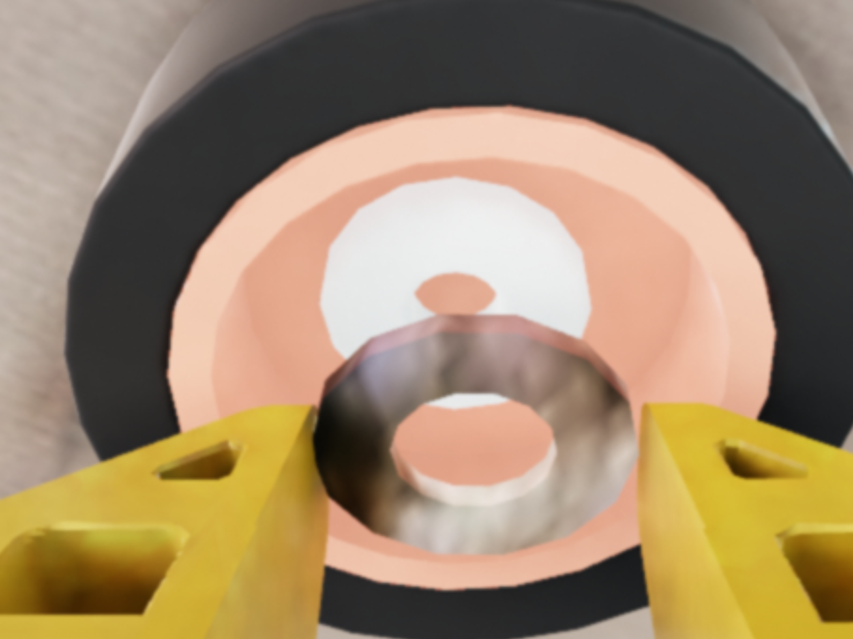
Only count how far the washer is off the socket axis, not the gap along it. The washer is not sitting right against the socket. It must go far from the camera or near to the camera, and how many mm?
Near to the camera, by 1.8 mm.
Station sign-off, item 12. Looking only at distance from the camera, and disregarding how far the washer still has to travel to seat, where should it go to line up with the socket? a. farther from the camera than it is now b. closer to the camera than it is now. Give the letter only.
b
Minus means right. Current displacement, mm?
-0.6 mm
